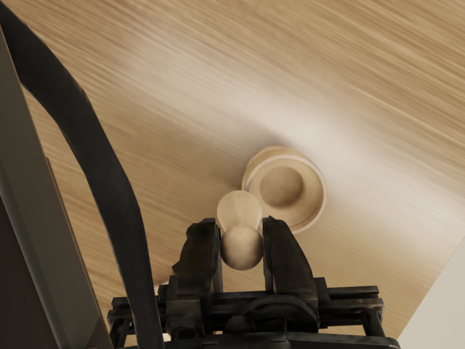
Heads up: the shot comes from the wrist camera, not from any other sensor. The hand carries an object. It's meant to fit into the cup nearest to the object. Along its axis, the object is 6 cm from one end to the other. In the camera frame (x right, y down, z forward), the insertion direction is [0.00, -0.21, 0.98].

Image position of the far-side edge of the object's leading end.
(244, 232)
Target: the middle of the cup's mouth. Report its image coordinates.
(285, 195)
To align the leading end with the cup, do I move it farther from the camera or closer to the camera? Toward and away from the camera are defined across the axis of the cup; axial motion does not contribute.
closer
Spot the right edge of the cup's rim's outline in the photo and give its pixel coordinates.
(322, 186)
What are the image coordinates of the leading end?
(239, 211)
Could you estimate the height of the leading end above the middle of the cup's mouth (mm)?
5 mm
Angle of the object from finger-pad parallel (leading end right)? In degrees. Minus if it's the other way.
-1.2
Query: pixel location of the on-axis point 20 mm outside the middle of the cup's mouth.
(290, 205)
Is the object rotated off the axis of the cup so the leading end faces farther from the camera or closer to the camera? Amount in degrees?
closer, 1.2°
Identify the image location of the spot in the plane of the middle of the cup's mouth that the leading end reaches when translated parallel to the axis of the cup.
(239, 209)
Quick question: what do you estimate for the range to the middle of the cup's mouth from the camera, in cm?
24.4 cm
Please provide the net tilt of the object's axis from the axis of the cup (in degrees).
1.2°
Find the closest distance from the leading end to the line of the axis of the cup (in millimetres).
27 mm
